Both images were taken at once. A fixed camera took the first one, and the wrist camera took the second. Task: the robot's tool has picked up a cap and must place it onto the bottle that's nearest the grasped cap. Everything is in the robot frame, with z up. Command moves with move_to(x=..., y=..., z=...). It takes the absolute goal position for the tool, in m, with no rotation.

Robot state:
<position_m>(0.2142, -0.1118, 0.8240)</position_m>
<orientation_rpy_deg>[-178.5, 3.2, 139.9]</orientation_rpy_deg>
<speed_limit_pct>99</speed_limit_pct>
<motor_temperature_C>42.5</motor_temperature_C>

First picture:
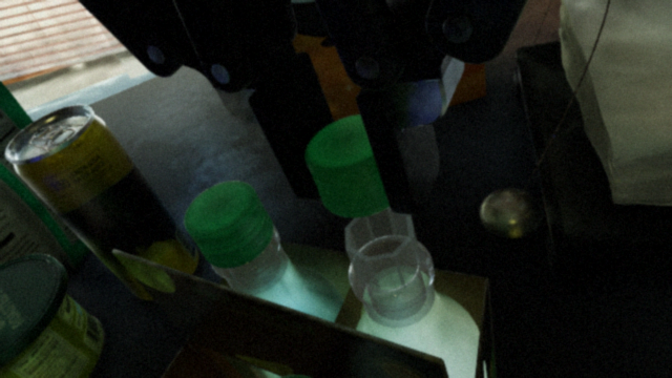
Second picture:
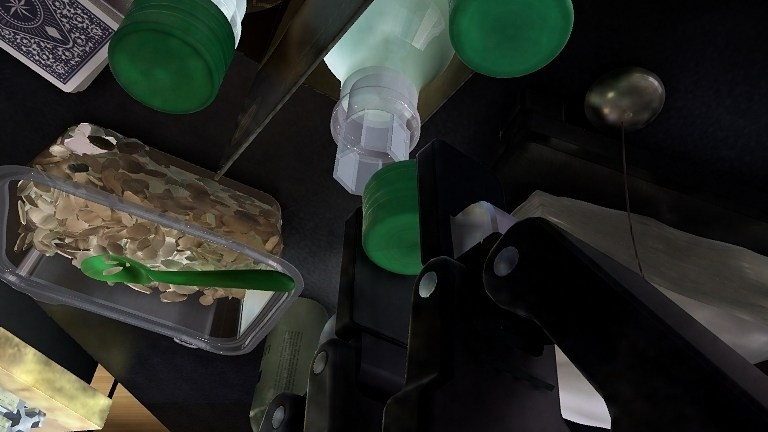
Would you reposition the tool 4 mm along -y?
move_to(x=0.2142, y=-0.1158, z=0.8240)

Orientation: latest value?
[-178.5, 3.2, 139.9]

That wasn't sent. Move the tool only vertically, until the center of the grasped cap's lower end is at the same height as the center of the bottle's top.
move_to(x=0.2142, y=-0.1118, z=0.8182)
